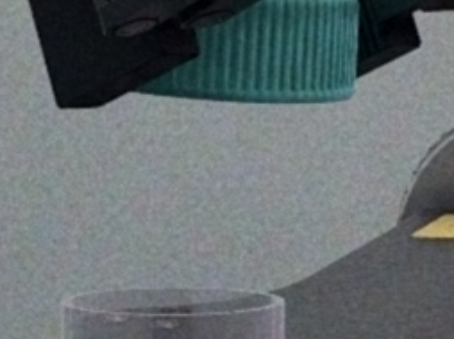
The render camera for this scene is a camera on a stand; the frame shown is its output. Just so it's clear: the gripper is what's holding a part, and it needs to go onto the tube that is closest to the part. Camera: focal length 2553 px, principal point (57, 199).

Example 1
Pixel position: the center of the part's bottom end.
(217, 87)

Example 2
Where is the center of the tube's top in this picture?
(172, 299)

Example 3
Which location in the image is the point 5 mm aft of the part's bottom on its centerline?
(220, 47)

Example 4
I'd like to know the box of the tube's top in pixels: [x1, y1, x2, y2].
[60, 287, 284, 313]

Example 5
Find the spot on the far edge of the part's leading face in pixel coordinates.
(217, 74)

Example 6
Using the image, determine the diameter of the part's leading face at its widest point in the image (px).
272 px

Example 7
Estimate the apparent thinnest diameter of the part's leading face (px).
27 px

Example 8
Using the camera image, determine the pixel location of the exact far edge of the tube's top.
(173, 286)

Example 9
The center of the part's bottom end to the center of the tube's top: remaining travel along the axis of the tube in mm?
26.5 mm

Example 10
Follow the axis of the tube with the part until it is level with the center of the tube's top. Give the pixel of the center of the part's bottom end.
(218, 296)

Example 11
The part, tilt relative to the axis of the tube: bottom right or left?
left

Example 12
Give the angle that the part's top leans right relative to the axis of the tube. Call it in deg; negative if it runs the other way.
+4.1

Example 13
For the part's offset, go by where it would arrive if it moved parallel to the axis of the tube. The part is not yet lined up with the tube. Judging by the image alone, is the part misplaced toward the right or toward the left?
Toward the right

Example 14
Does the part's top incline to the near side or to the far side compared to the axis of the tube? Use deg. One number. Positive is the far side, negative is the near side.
-3.8

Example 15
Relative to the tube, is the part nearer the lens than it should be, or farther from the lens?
Farther

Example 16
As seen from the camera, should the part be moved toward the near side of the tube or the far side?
near
